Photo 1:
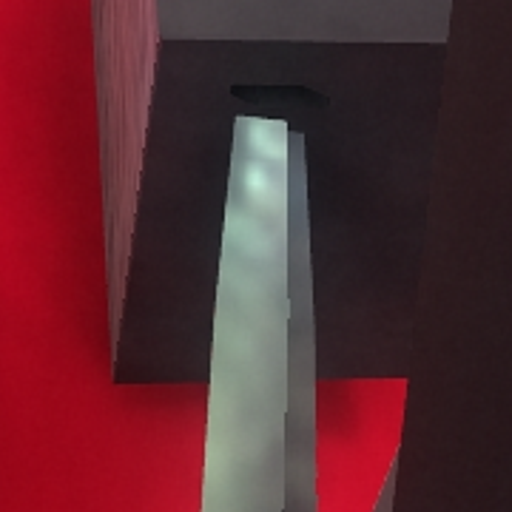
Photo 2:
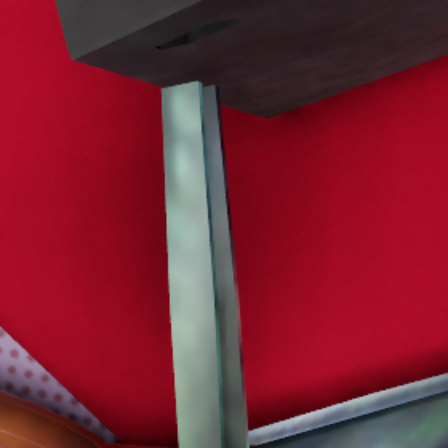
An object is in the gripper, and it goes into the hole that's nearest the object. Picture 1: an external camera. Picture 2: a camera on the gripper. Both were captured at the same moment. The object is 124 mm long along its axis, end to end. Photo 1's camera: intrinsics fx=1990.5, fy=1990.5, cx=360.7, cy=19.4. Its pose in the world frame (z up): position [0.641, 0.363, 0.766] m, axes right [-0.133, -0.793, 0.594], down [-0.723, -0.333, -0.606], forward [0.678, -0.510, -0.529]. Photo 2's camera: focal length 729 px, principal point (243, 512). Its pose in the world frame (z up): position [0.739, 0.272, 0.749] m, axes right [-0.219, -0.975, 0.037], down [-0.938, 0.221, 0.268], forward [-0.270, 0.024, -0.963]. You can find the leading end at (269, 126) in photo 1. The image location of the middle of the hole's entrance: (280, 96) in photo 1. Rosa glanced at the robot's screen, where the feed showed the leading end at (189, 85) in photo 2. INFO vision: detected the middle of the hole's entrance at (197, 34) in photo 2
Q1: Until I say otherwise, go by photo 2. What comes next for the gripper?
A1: Swing the object's rear end 9° right and 2° away from the camera, pivoting on its leading end. Move the object 2.2 mm right. Then slide it straight in.
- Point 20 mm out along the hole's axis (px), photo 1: (303, 258)
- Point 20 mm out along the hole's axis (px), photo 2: (235, 214)
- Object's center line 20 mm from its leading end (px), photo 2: (201, 263)
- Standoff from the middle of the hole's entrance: 5.0 mm
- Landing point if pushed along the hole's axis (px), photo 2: (179, 37)
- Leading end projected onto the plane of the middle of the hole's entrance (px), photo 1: (264, 87)
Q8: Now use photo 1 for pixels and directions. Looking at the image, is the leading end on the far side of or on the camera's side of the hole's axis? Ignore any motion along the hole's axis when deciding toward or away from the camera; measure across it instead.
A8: Camera's side
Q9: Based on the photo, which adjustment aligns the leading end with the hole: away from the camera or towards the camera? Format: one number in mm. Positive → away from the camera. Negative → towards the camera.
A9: 1.7
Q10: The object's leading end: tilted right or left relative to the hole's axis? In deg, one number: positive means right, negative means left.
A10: 6
